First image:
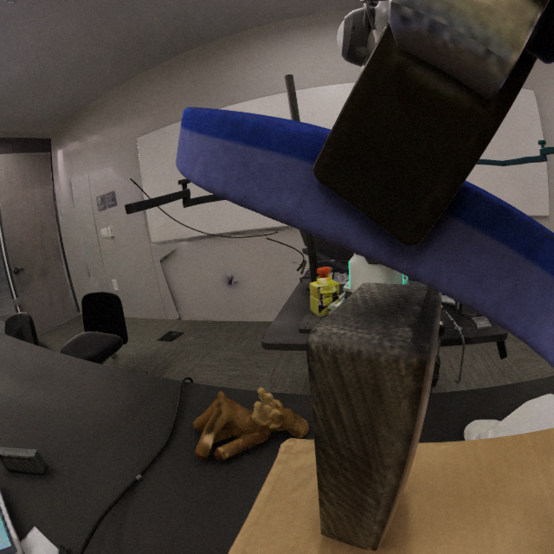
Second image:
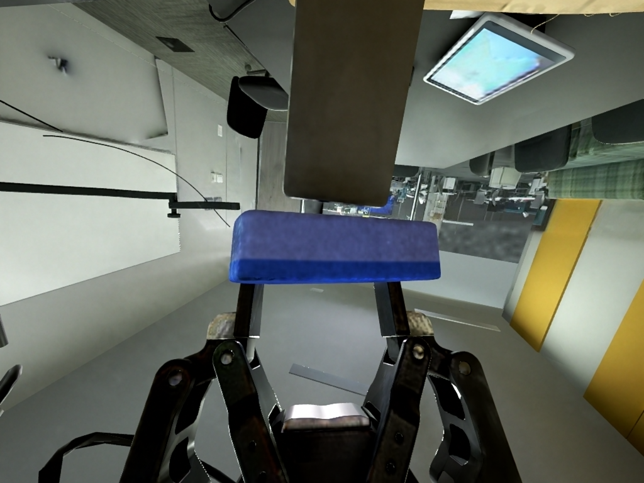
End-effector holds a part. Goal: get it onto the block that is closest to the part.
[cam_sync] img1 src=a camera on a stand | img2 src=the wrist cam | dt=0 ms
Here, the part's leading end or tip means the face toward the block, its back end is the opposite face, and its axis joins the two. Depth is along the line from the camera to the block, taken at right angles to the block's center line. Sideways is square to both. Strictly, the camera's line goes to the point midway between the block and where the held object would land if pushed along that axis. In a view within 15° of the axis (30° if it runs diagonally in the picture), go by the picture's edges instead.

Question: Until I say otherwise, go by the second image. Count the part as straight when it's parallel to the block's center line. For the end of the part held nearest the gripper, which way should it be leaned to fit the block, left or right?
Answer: left

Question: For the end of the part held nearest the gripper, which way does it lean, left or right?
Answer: right

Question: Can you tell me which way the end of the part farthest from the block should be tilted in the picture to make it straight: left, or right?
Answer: Left

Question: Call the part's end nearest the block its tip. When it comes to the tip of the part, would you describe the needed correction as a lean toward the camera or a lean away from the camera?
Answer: Toward

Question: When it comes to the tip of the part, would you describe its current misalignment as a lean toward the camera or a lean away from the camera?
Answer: Away

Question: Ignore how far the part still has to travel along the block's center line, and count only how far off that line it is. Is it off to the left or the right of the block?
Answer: left
